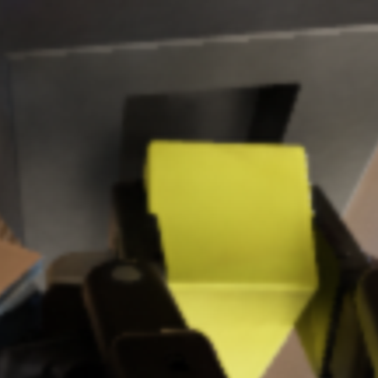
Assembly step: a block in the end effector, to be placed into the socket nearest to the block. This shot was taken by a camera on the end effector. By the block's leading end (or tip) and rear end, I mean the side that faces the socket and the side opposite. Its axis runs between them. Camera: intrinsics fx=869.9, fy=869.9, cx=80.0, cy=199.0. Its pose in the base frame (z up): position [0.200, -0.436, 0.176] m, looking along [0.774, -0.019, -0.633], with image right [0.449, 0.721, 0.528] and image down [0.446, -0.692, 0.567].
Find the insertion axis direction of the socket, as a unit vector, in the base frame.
[0.00, 0.49, -0.87]
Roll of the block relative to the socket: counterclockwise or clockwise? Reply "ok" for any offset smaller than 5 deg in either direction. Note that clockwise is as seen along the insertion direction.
ok
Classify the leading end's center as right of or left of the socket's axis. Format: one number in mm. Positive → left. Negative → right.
-0.3
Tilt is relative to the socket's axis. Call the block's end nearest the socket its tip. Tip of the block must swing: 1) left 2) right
1
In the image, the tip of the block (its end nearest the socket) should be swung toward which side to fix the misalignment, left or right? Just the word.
left
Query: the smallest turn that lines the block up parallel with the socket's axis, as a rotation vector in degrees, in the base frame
[-8, 0, 0]
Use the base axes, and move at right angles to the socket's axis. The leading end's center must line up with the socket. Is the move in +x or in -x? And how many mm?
1.7 mm +x
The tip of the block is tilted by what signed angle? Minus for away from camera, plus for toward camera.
+2°
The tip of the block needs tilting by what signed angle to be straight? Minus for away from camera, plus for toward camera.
-2°
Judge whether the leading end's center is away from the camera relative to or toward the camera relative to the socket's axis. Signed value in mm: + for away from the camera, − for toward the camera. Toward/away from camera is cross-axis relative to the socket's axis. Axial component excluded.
-1.9
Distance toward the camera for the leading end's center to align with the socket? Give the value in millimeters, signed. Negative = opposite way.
-1.9
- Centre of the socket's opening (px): (194, 183)
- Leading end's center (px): (203, 217)
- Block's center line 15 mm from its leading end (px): (207, 280)
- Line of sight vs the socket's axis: 57 deg
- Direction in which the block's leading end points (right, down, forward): [0.02, -0.87, 0.49]
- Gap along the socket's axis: 10.1 mm
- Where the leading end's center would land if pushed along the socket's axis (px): (194, 179)
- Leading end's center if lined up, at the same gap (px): (202, 221)
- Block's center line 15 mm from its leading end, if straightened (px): (216, 278)
